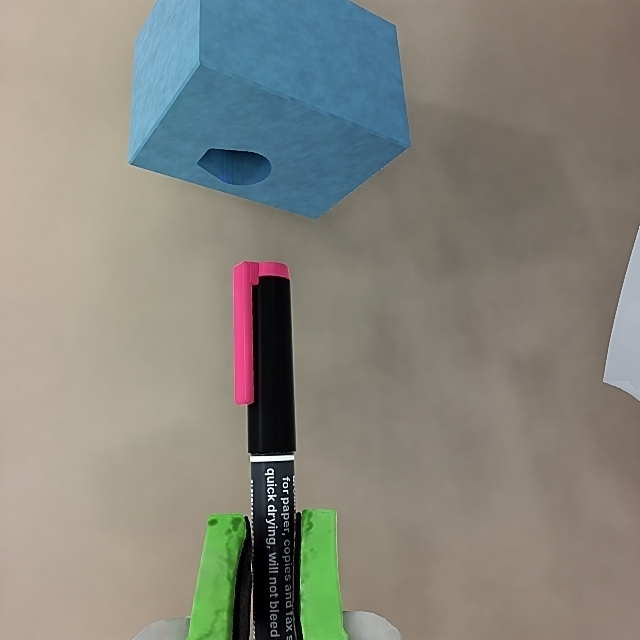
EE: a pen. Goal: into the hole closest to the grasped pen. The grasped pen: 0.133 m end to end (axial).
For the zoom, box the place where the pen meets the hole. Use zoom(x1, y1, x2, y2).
zoom(50, 90, 440, 480)
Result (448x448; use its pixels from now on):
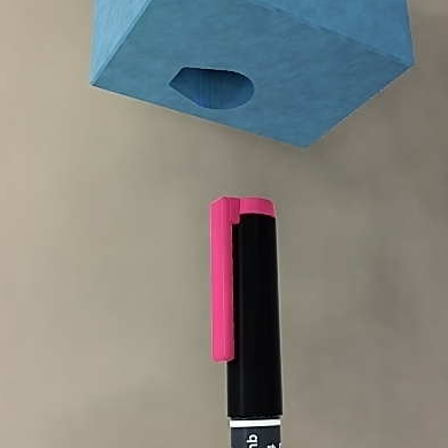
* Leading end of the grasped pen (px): (243, 202)
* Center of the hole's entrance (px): (213, 88)
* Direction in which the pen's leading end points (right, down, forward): [-0.04, -0.98, 0.18]
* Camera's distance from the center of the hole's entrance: 17.3 cm
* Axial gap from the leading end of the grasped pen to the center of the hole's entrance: 28.1 mm
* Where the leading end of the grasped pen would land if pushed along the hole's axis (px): (240, 89)
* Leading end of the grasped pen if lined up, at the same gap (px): (215, 202)
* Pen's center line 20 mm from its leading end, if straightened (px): (246, 291)
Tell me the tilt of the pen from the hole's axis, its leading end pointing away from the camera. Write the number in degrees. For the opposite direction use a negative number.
-10
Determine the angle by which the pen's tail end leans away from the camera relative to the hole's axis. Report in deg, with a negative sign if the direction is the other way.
10
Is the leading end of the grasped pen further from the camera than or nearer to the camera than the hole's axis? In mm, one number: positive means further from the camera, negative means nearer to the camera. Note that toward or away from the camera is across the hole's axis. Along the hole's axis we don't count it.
0.4
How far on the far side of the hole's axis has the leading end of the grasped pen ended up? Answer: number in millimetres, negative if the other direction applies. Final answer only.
0.4
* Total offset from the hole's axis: 6.0 mm
